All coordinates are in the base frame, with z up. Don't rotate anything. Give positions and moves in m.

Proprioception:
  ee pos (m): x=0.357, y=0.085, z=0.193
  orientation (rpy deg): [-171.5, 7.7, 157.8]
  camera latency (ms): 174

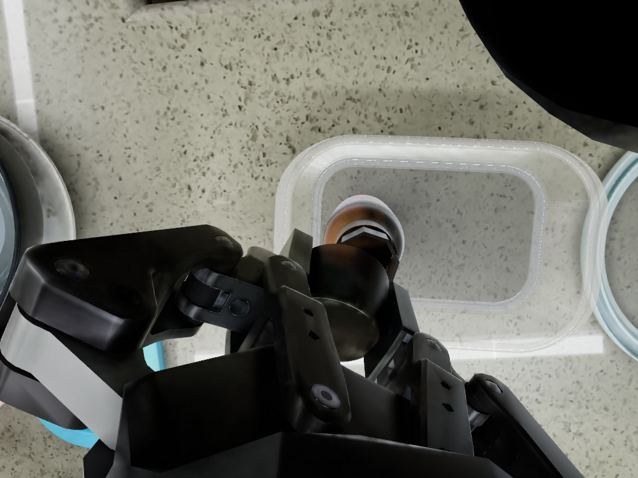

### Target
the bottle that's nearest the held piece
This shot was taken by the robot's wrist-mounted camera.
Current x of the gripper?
0.357 m
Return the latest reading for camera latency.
174 ms
